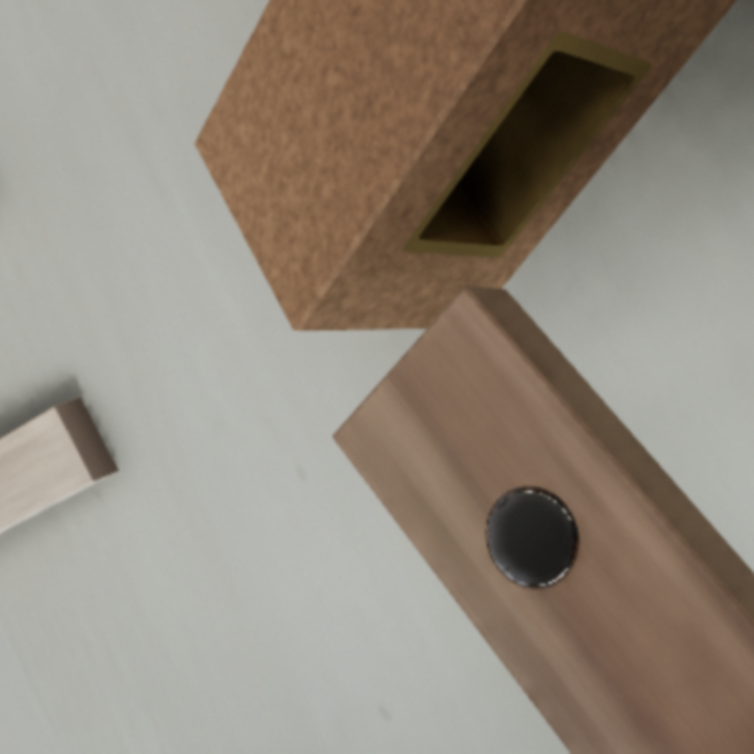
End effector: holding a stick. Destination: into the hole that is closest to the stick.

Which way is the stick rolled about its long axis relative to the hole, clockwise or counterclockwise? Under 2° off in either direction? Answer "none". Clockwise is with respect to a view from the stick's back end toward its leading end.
clockwise
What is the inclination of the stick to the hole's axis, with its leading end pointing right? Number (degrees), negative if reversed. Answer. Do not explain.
-7
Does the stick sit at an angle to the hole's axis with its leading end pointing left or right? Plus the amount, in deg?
7° left
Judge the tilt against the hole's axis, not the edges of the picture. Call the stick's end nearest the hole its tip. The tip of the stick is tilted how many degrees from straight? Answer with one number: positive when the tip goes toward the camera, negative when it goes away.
+8°
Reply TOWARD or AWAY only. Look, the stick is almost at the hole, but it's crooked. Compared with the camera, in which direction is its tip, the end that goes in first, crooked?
TOWARD
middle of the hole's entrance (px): [525, 158]
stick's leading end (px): [418, 360]
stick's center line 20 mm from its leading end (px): [572, 549]
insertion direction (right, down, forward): [-0.51, -0.75, 0.42]
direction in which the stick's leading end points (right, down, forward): [-0.63, -0.72, 0.29]
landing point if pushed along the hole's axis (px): [351, 247]
